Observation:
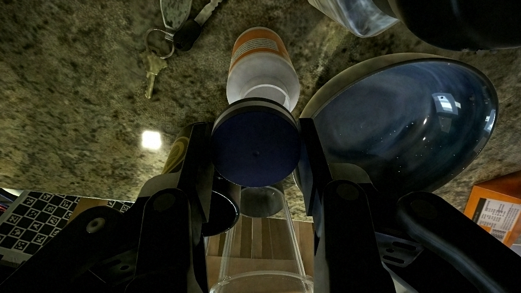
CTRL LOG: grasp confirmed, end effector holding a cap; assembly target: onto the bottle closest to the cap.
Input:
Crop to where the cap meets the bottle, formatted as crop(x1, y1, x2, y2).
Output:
crop(160, 30, 320, 190)
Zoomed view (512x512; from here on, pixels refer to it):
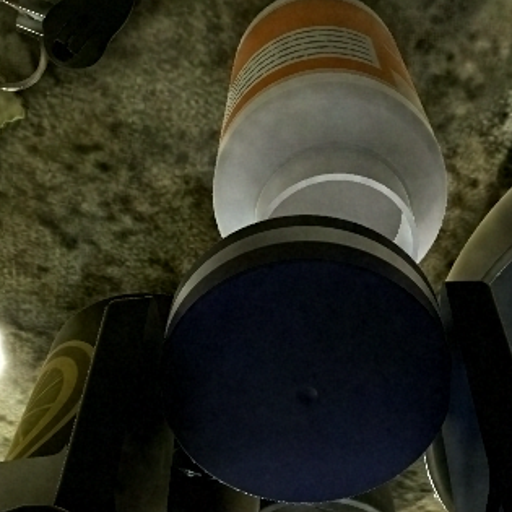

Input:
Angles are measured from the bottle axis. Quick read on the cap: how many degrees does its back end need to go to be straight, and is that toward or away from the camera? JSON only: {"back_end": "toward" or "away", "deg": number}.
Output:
{"back_end": "away", "deg": 6}

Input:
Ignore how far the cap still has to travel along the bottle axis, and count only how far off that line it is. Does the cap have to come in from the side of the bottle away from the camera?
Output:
No
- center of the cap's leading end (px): (305, 343)
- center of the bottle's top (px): (336, 252)
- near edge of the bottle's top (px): (331, 172)
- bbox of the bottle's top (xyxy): [252, 173, 419, 320]
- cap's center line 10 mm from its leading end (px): (306, 381)
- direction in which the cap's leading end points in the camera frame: [-0.04, -0.54, 0.84]
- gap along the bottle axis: 35.9 mm
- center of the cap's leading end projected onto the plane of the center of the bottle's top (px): (301, 227)
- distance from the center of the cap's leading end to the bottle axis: 8.5 mm
